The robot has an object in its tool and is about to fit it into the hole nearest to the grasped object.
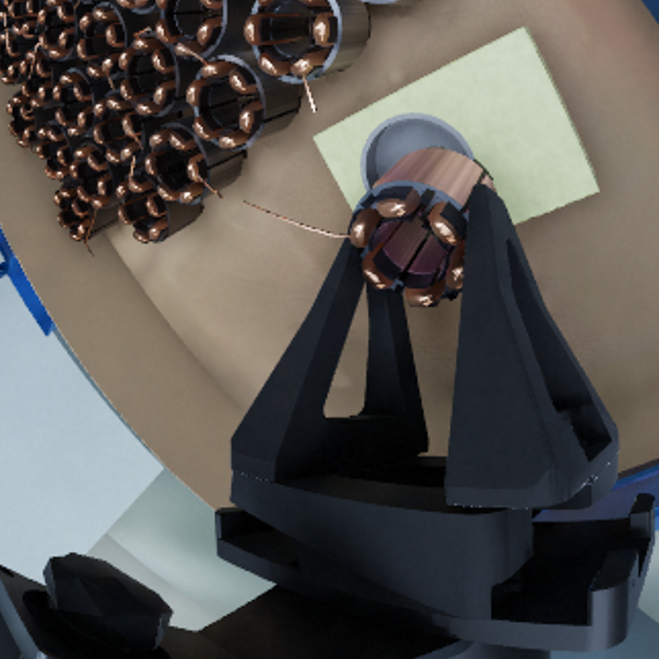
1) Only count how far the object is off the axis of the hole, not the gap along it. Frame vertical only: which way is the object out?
Toward the bottom

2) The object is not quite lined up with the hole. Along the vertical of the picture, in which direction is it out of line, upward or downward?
Downward

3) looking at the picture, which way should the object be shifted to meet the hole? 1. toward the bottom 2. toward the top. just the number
2

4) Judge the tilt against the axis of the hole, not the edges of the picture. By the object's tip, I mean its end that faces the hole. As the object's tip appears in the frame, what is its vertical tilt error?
Tip tilted up

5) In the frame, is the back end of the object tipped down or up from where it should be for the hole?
down

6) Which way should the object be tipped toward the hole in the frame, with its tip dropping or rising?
dropping

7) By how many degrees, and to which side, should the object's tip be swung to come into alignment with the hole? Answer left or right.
3 degrees, left

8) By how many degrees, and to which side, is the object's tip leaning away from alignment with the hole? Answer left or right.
3 degrees, right

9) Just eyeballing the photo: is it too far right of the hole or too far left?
It's too far right.

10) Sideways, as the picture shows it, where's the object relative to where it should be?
Too far right
